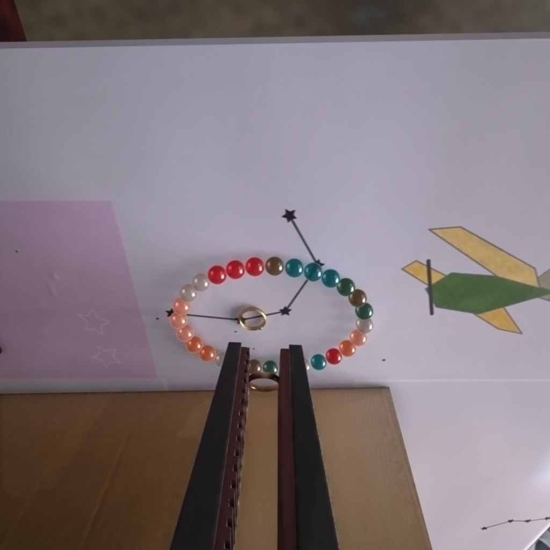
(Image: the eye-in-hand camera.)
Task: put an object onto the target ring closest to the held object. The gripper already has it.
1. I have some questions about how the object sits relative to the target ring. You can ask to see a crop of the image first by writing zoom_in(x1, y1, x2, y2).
zoom_in(200, 270, 330, 400)
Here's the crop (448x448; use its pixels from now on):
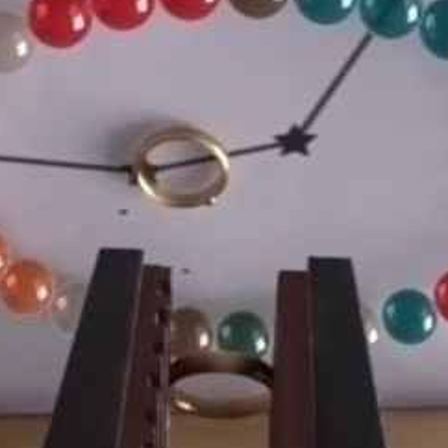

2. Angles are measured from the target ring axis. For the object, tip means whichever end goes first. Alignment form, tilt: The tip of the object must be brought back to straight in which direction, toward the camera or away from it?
The tip must be brought back 15.7° away from the camera.
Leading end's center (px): (217, 375)
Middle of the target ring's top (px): (183, 176)
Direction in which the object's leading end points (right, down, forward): [0.02, -0.75, 0.66]
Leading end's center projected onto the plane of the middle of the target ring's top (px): (224, 177)
